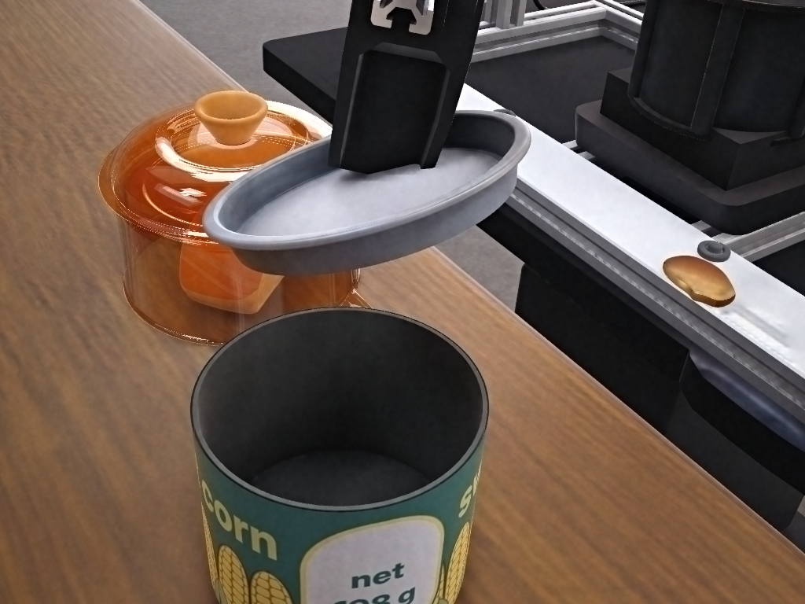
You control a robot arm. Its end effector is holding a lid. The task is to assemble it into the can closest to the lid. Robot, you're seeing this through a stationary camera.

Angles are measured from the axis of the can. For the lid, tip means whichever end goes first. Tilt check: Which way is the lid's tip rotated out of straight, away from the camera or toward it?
The tip is rotated 11° toward the camera.
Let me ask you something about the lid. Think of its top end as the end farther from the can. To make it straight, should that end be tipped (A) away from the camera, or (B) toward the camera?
B
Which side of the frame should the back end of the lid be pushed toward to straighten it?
Right
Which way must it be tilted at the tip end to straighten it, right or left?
left
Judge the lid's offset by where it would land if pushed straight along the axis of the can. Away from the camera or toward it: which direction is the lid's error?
Away from the camera.
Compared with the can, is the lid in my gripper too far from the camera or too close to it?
It's too far from the camera.
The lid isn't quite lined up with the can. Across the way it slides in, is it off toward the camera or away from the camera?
away
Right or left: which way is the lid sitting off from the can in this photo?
right
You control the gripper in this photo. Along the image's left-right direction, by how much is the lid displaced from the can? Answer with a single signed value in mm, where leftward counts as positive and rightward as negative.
-6 mm
